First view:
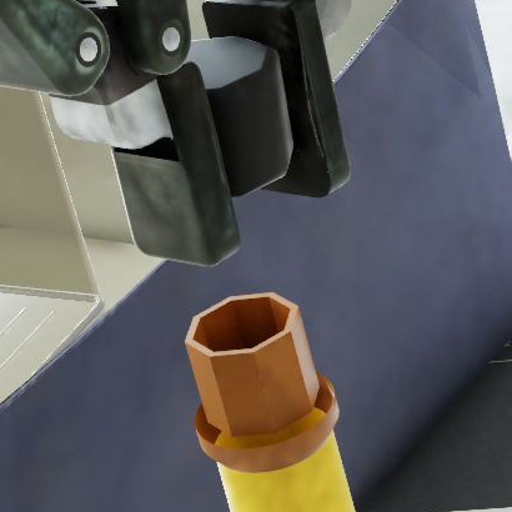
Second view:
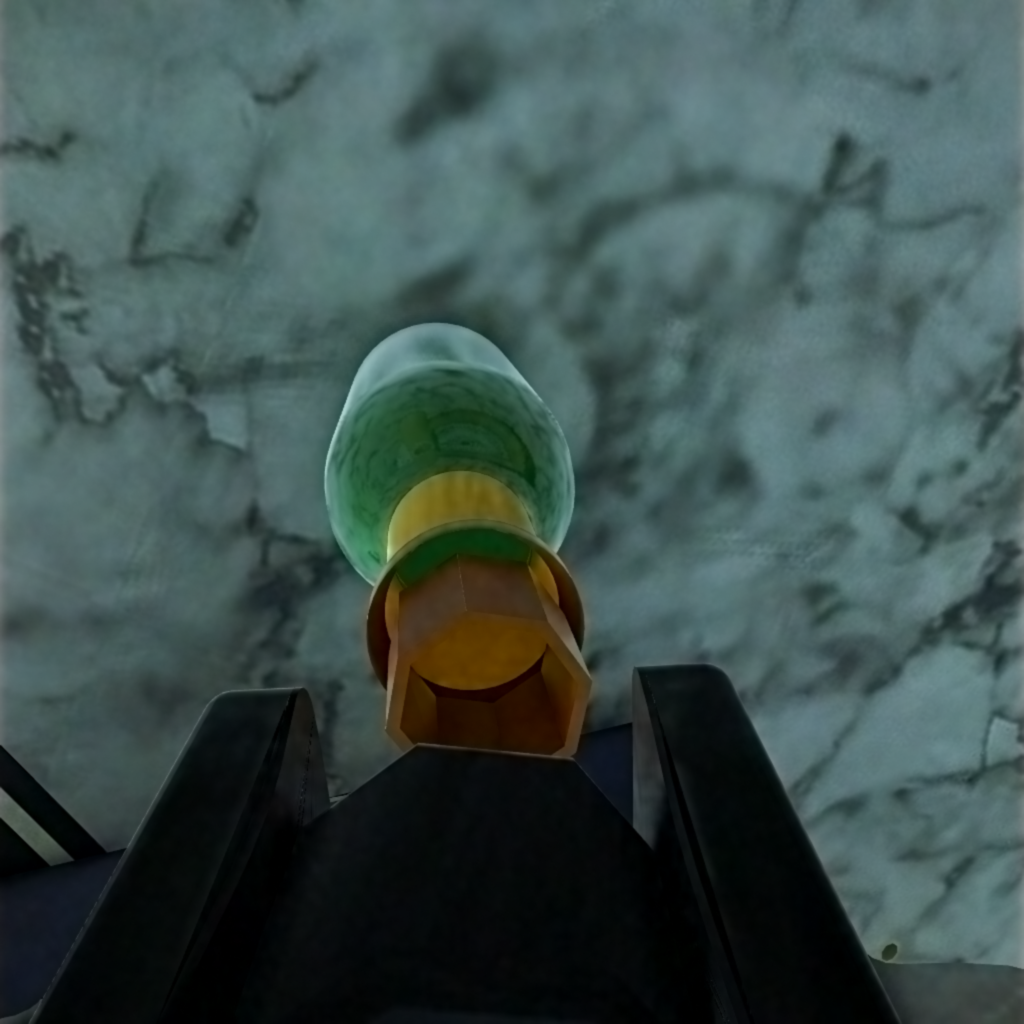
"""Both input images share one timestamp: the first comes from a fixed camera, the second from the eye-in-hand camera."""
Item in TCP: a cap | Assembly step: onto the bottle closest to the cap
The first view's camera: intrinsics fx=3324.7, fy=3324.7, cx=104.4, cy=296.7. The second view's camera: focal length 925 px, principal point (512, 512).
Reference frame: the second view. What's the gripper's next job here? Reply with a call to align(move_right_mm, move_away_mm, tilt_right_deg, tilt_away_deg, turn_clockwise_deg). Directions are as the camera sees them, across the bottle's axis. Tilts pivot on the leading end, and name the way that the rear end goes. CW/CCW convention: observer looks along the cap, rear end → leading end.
align(3.5, 2.5, 5, 1, 0)
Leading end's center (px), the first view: (223, 171)
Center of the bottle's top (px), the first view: (241, 324)
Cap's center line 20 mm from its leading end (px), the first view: (205, 71)
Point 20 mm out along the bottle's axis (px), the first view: (216, 232)
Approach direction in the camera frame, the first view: [0.25, 0.84, 0.49]
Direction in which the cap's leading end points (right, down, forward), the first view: [0.18, 0.88, 0.45]
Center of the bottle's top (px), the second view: (489, 706)
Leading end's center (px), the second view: (475, 897)
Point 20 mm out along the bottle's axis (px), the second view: (510, 822)
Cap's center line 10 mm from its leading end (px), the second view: (472, 1009)
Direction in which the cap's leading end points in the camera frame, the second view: [-0.02, -0.27, 0.96]
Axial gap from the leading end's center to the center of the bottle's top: 31.4 mm
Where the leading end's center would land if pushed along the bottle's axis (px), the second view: (453, 690)
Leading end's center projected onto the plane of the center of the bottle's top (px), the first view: (262, 316)
